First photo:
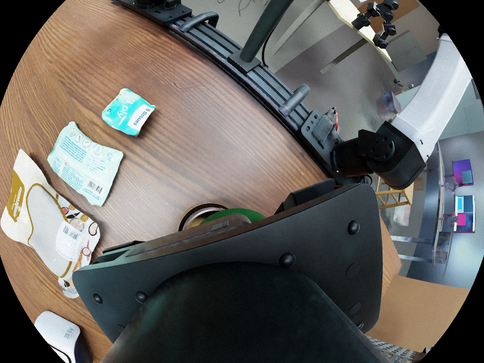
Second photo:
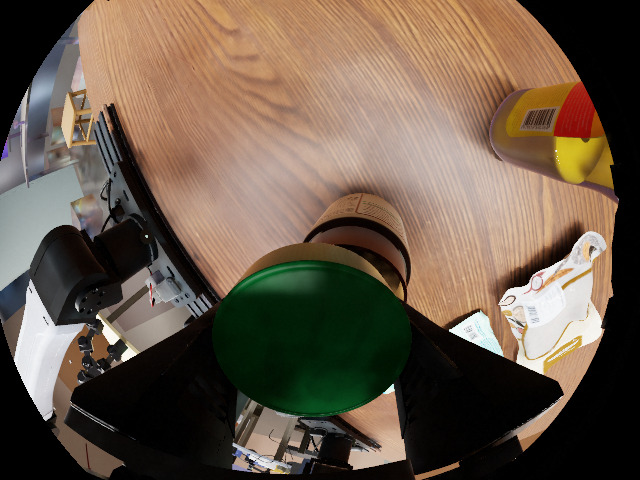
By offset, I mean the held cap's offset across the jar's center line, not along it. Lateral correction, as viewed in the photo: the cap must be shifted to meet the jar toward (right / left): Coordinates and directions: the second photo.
Right
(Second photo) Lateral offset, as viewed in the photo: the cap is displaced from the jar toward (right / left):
Left
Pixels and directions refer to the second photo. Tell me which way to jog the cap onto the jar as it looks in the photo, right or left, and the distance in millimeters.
Right, 11 millimeters
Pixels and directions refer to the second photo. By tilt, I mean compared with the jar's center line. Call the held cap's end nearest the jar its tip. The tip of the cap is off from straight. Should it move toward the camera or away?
toward
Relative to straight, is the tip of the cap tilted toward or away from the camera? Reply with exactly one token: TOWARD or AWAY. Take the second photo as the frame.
AWAY
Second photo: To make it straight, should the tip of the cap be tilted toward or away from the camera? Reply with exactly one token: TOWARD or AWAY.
TOWARD
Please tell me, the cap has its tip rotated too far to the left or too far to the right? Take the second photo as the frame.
Too far to the left.
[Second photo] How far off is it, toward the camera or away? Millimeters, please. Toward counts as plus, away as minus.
+1 mm
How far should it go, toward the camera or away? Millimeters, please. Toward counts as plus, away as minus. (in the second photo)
-1 mm
